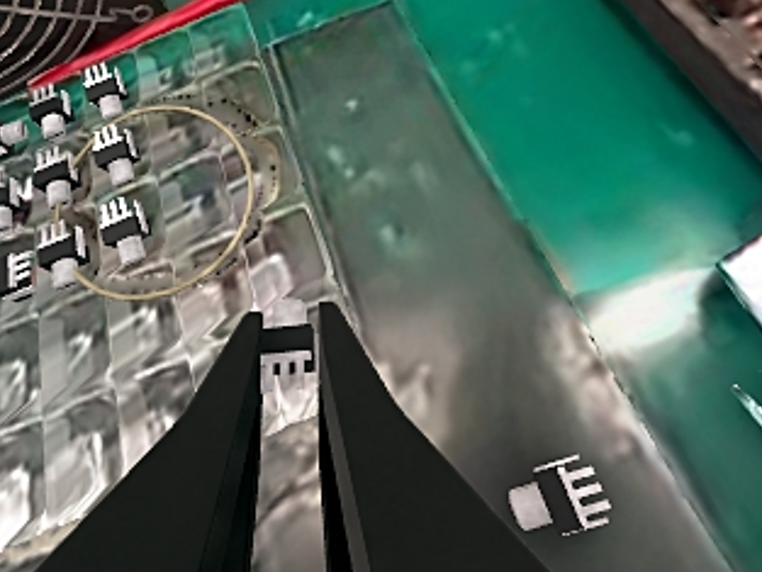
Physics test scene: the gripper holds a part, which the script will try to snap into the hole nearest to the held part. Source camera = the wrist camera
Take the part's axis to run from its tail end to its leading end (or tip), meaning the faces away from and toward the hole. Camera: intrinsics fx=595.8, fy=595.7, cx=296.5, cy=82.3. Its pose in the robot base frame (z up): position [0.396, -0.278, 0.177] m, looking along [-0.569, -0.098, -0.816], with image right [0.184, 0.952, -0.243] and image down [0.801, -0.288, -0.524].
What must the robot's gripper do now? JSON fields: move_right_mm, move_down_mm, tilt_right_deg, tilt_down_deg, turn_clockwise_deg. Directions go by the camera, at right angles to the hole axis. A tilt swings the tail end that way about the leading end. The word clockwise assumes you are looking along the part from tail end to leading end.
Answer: {"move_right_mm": -2.3, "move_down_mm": -6.0, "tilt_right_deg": -1, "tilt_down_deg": 13, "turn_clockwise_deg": 0}

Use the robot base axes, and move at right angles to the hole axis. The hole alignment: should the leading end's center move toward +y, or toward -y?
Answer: -y

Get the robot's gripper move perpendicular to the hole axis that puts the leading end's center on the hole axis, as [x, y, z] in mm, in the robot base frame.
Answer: [-6.3, -1.2, 0.0]

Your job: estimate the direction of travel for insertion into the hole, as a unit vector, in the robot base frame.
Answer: [0.00, 0.00, -1.00]

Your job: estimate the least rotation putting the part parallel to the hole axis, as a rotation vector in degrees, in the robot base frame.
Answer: [4, 12, 0]
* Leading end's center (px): (296, 360)
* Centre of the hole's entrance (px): (313, 348)
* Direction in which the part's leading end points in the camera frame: [0.21, 0.70, 0.68]
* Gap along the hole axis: 25.3 mm
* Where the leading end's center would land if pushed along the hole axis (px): (324, 377)
